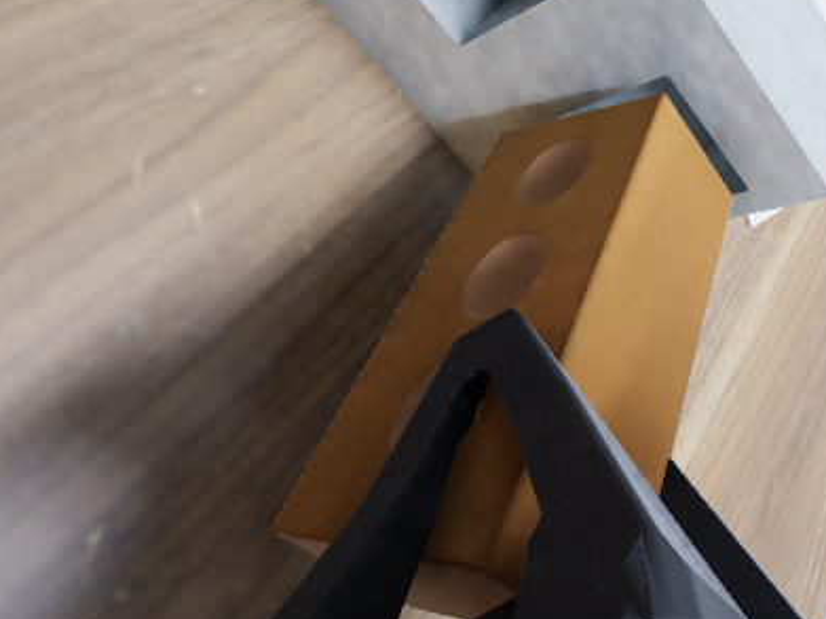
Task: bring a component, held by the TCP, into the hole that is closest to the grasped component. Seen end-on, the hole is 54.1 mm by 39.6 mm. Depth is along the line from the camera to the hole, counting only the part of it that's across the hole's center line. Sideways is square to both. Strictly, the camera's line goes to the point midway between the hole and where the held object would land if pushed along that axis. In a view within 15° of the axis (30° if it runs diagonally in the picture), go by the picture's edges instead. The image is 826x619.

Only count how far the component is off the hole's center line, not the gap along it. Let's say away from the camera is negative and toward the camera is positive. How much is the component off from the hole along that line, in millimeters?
+2.7 mm
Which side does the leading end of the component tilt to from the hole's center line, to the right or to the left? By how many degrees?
left, 8.0°
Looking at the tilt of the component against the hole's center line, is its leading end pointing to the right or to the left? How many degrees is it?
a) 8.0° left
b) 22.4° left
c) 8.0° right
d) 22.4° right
a
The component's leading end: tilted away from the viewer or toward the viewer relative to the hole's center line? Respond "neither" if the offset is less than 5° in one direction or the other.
neither
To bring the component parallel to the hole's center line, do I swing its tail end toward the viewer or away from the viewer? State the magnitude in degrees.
toward, 1.4°
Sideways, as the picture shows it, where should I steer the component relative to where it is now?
Further right
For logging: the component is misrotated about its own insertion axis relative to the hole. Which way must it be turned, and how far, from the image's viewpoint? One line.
counterclockwise 8.4 degrees
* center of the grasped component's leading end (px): [616, 162]
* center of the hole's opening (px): [633, 158]
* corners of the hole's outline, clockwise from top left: [527, 128], [667, 74], [750, 190], [606, 224]
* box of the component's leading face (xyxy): [500, 90, 736, 219]
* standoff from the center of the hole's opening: 6.8 mm
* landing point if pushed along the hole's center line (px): [626, 146]
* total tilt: 8.2°
